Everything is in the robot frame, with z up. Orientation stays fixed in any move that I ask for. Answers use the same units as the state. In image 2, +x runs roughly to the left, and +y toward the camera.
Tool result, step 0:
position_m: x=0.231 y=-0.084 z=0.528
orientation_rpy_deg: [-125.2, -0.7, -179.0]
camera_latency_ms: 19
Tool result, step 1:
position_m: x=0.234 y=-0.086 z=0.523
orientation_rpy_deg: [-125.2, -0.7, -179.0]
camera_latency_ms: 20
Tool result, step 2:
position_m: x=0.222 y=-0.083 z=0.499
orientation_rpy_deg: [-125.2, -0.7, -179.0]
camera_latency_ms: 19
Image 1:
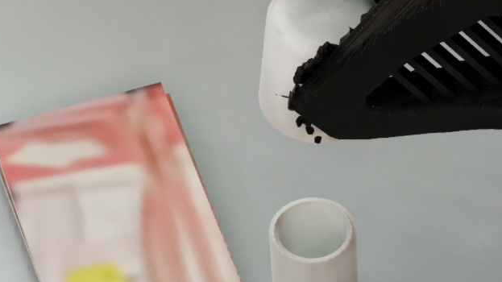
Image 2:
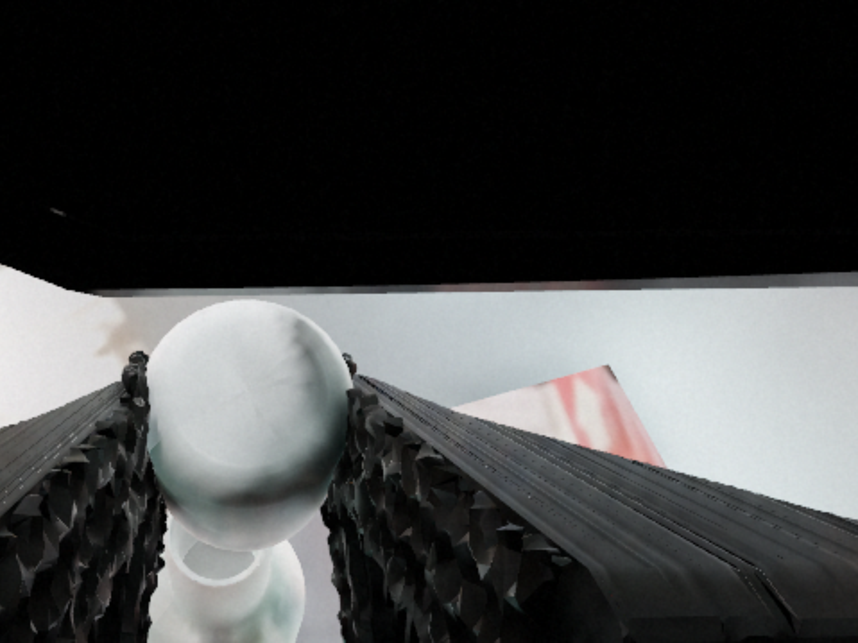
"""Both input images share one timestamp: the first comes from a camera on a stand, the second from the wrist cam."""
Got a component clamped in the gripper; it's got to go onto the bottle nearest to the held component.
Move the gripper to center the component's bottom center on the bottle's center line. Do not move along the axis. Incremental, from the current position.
x=0.003 y=-0.002 z=0.000
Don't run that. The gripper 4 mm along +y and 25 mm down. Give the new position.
x=0.222 y=-0.079 z=0.474
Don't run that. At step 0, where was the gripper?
x=0.231 y=-0.084 z=0.528
